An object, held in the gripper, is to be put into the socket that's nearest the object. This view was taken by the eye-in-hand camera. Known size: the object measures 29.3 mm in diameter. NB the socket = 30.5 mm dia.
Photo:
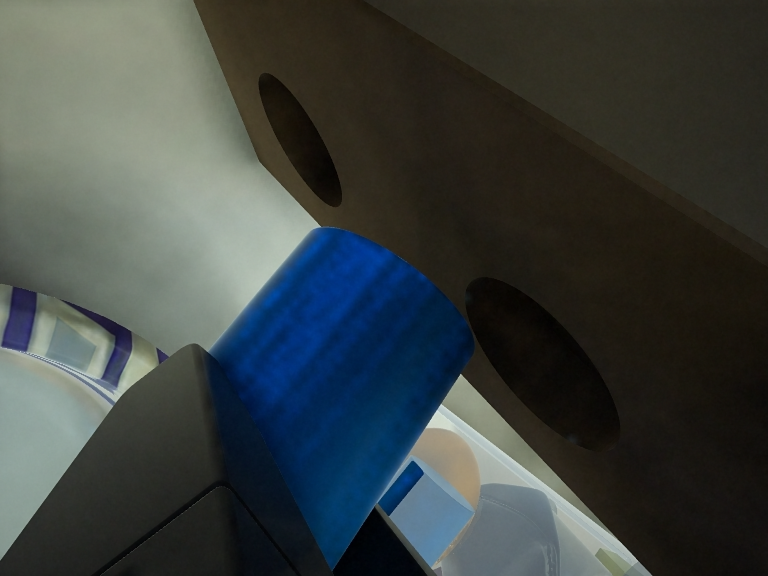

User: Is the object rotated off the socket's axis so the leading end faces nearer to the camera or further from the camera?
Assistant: further
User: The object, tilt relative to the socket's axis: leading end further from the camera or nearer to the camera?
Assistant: further
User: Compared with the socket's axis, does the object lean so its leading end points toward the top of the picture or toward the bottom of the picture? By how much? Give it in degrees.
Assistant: 18° up
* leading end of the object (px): x=388, y=295
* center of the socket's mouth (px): x=533, y=364
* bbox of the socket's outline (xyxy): [465, 277, 620, 451]
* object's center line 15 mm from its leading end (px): x=326, y=379
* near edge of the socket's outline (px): x=581, y=348
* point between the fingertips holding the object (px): x=238, y=436
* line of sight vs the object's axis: 71°
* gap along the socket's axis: 1.17 cm
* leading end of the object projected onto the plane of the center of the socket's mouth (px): x=450, y=253
